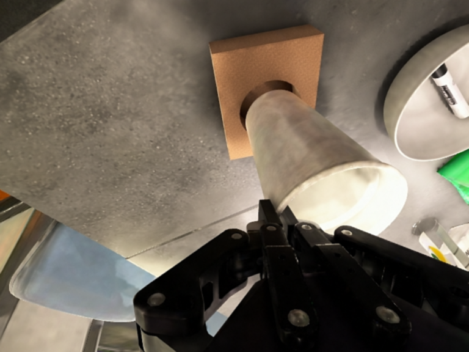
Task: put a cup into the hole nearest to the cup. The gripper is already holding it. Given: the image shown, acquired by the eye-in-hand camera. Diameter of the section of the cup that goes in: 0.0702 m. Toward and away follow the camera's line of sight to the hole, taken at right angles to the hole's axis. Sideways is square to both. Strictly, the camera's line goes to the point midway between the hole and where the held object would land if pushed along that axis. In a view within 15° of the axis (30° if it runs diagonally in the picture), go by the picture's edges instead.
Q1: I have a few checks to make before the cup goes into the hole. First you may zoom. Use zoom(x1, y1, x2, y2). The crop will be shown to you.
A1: zoom(160, 10, 430, 280)
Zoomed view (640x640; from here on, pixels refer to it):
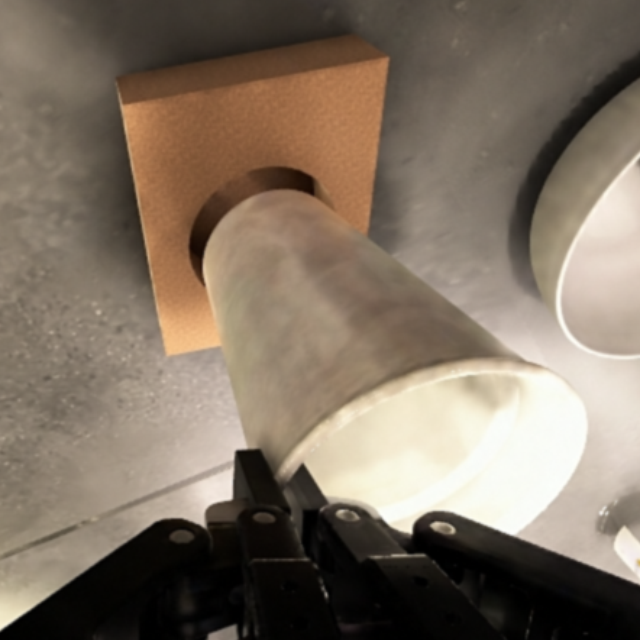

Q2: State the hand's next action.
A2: Tilt the cup's back end 3° left and 3° away from the camera, pivoting on its leading end. Then guide it straight in.

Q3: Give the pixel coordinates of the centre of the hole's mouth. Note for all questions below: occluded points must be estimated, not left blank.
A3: (262, 241)

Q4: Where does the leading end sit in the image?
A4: (270, 257)

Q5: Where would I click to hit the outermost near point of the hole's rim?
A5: (231, 179)

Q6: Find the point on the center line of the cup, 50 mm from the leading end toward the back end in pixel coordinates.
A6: (306, 312)

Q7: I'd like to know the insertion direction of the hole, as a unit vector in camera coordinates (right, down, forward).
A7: [-0.15, -0.68, 0.71]

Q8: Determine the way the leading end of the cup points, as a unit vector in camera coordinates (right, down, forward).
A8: [-0.17, -0.63, 0.76]

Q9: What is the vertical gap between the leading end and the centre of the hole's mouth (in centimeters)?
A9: 1.63 cm

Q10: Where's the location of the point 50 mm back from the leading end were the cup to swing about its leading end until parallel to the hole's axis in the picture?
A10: (302, 320)
